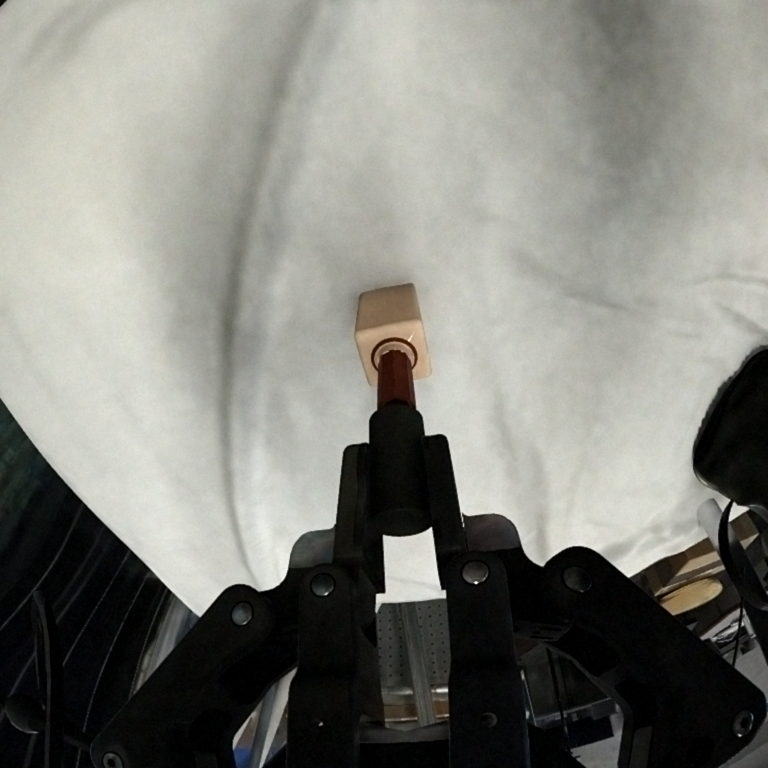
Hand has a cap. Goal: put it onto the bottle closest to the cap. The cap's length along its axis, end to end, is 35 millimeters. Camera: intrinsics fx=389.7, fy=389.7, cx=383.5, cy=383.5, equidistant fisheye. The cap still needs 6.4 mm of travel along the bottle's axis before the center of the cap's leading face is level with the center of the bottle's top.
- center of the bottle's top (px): (396, 410)
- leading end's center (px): (396, 422)
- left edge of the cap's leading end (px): (368, 423)
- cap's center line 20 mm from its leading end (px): (399, 477)
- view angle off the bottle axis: 39°
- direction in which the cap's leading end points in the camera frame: [-0.03, -0.69, 0.72]
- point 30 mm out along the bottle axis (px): (399, 481)
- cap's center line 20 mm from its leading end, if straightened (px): (397, 470)
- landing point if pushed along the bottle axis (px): (395, 409)
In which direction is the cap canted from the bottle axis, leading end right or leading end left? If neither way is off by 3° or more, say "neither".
neither
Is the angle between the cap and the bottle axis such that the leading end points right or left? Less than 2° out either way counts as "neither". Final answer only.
neither
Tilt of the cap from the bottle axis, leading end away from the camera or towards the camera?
towards
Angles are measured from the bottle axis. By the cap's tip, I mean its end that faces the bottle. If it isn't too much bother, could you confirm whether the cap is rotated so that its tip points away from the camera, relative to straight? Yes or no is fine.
No
